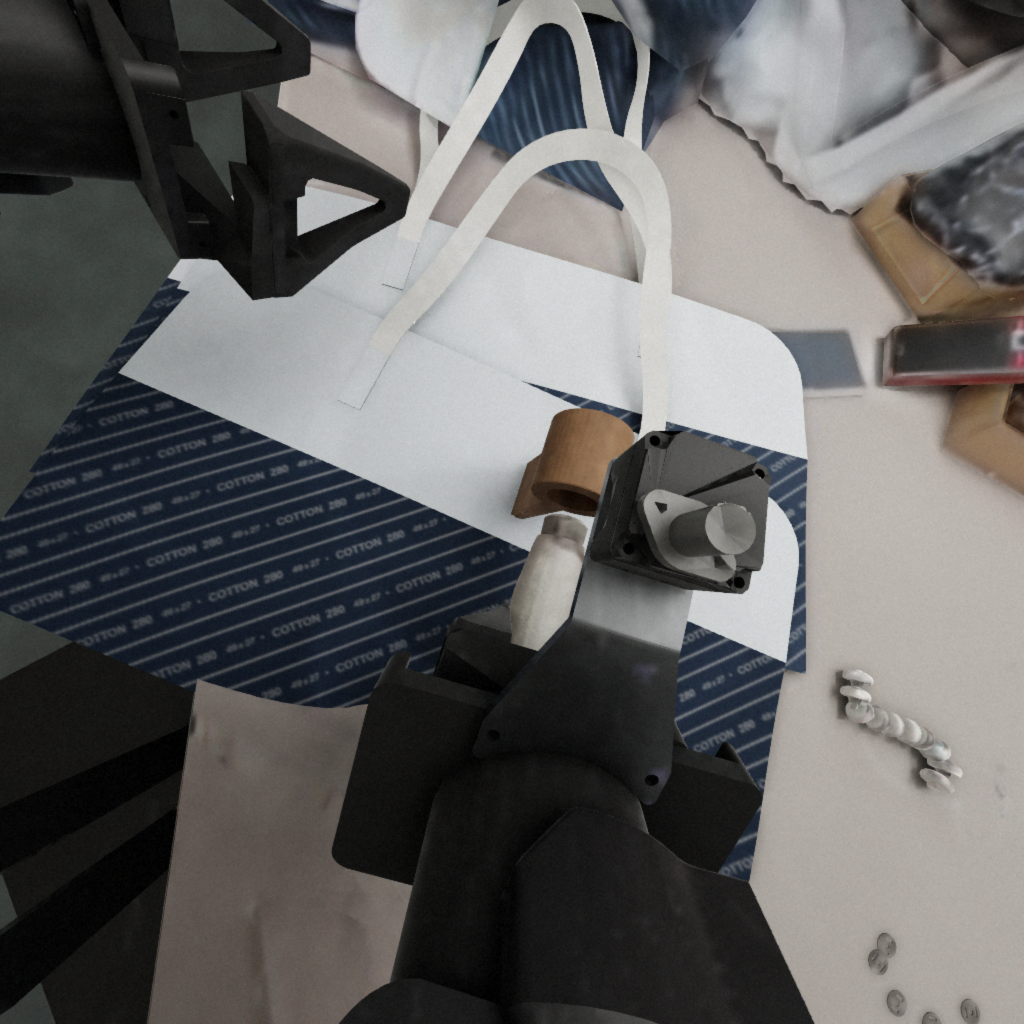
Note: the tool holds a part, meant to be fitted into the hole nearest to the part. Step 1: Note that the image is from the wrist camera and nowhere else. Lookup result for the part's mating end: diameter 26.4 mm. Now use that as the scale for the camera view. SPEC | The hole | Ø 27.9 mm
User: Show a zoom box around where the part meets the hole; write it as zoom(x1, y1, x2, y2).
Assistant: zoom(450, 420, 720, 690)
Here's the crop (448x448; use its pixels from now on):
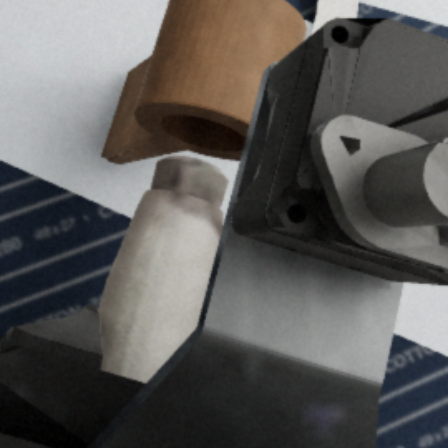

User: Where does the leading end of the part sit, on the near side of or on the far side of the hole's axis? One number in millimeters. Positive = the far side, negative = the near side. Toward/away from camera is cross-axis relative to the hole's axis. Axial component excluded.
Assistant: 2.3

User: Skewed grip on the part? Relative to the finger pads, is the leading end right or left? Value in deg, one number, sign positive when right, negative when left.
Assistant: 1

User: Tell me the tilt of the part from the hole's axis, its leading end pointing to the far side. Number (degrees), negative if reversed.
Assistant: 1
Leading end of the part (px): (193,166)
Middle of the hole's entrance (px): (203,134)
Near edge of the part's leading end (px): (196,156)
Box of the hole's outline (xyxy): [159, 114, 248, 151]
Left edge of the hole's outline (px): (159,121)
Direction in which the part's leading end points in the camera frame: [0.29, -0.92, 0.27]
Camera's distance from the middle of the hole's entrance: 20.1 cm
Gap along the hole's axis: 10.2 mm
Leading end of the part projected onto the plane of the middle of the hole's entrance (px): (202,136)
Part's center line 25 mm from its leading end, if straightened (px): (171,245)
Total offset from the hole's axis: 2.3 mm
